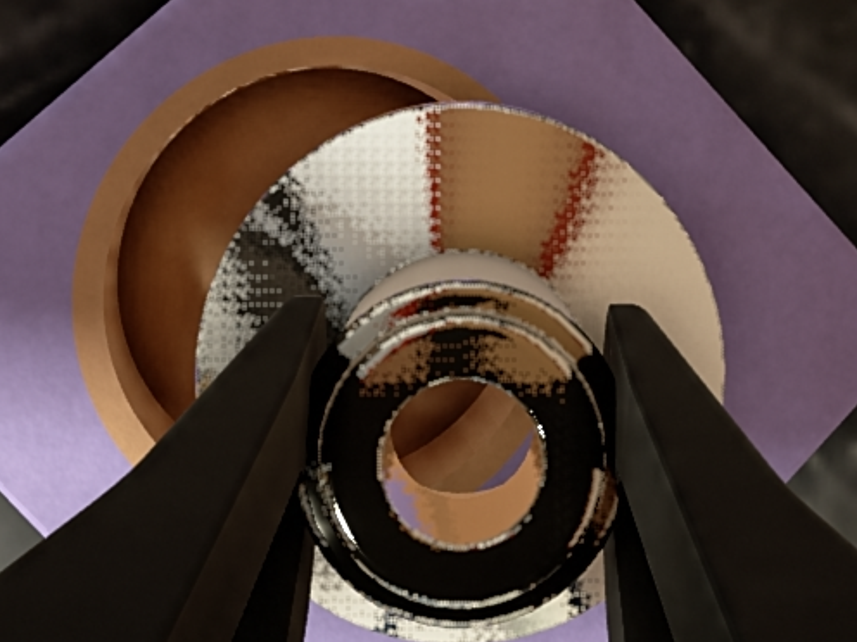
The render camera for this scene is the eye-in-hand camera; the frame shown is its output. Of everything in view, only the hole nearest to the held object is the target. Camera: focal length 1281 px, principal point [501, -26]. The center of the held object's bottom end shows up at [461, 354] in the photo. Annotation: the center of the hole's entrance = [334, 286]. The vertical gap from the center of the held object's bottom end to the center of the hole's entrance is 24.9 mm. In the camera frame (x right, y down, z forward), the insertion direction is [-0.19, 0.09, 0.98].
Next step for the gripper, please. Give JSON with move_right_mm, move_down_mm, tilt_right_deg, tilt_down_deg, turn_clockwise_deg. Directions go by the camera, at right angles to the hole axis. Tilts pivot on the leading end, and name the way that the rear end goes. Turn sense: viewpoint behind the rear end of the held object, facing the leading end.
{"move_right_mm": -12.7, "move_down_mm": -4.3, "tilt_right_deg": 9, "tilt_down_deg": 0, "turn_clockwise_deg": 0}

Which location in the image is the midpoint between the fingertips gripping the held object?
[464, 353]

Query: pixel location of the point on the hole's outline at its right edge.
[550, 280]

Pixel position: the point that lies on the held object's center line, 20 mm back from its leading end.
[461, 395]

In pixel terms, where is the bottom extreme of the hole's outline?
[331, 516]

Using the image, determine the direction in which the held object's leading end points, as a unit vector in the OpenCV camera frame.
[-0.03, 0.10, 0.99]

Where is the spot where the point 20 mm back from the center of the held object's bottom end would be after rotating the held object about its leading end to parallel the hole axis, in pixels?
[494, 395]

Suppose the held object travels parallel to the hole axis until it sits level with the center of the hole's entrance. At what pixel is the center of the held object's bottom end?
[431, 317]
